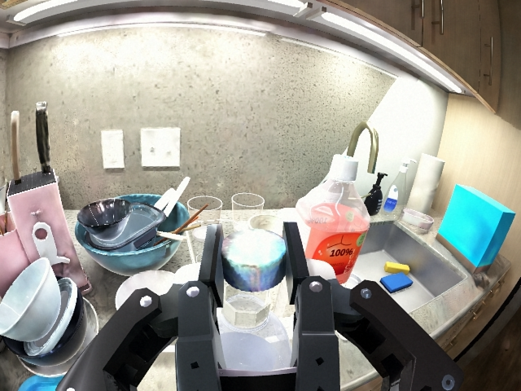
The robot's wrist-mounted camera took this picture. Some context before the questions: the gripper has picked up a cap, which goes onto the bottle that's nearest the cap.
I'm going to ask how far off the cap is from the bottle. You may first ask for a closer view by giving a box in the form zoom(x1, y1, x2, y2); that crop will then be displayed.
zoom(190, 230, 310, 350)
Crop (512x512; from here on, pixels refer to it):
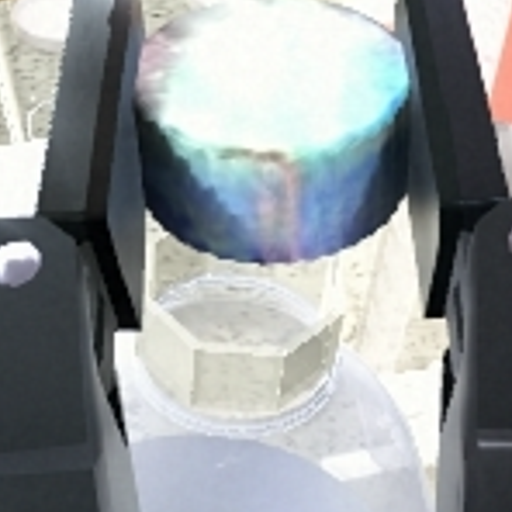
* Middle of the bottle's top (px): (242, 275)
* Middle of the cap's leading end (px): (273, 170)
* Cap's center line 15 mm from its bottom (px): (270, 71)
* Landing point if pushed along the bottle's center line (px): (261, 259)
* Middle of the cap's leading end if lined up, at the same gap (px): (253, 186)
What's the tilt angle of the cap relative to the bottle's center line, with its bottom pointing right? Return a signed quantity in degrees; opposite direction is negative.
7
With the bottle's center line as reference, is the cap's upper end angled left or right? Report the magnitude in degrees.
Left, 7°
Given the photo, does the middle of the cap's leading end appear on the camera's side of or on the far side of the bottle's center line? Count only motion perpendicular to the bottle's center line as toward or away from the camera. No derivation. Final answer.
Far side
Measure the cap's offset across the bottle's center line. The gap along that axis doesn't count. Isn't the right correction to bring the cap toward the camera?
Yes
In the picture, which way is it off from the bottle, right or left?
right
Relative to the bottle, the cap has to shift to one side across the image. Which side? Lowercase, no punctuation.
left
